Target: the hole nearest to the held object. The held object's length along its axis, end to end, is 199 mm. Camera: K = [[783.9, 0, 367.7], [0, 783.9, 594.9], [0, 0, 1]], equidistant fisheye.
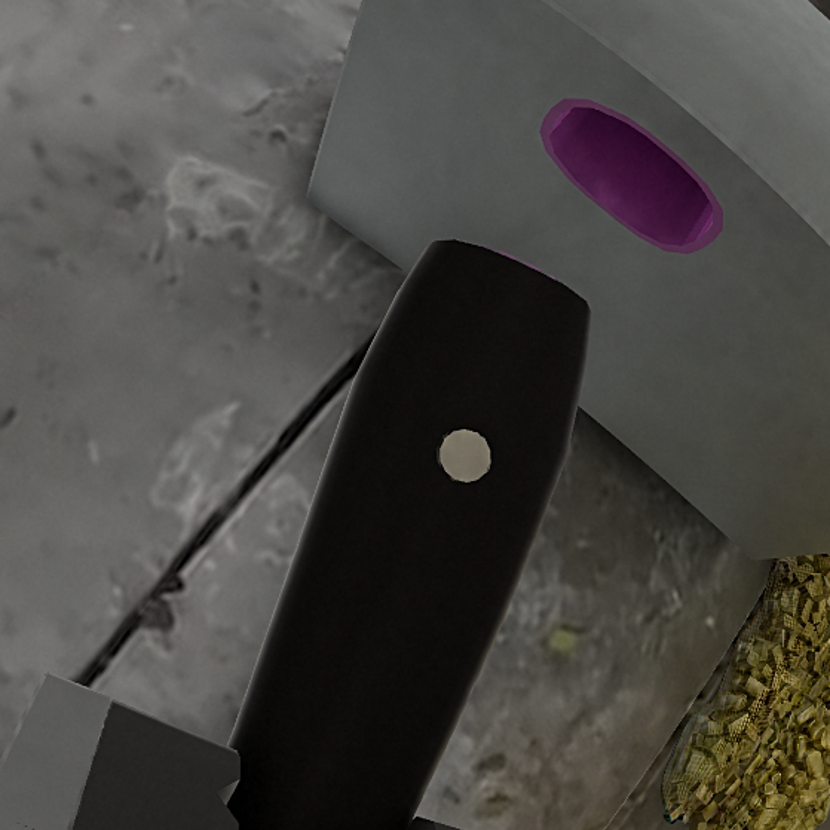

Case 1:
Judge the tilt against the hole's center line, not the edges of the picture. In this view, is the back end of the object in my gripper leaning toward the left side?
No
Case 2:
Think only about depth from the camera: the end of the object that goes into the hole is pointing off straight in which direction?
Toward the camera
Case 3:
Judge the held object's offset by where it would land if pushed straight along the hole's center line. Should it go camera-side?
No.
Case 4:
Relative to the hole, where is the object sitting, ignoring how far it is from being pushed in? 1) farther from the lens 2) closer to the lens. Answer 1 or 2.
2
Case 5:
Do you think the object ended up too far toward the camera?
Yes
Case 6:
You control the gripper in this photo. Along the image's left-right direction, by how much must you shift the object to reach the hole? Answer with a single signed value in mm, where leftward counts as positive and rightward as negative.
-3.1 mm
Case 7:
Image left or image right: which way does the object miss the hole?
Image left
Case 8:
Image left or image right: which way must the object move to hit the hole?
Image right
